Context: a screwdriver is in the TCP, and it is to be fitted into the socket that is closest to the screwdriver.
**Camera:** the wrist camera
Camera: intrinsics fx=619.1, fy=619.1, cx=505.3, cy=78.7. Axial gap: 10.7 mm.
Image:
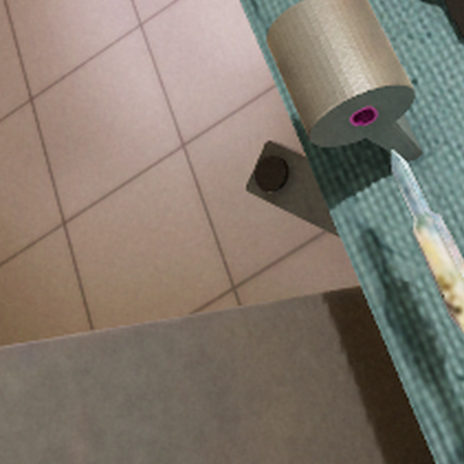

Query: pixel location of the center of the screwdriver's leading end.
(391, 150)
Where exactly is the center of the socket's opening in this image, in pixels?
(364, 117)
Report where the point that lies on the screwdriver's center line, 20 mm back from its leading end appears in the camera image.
(427, 214)
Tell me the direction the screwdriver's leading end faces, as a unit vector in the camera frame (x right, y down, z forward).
[-0.53, -0.82, 0.22]
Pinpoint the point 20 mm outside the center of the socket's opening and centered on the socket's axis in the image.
(395, 181)
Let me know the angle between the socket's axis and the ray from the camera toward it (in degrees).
67
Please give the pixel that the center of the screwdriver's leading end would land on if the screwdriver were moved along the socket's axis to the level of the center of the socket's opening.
(374, 117)
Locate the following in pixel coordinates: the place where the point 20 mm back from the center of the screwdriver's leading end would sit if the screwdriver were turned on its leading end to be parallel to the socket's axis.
(423, 215)
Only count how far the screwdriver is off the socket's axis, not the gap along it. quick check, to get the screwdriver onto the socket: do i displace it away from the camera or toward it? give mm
toward the camera, 3.7 mm
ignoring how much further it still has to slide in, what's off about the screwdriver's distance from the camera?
it's too far
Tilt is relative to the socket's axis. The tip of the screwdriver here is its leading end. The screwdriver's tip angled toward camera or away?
toward
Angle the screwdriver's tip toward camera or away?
away
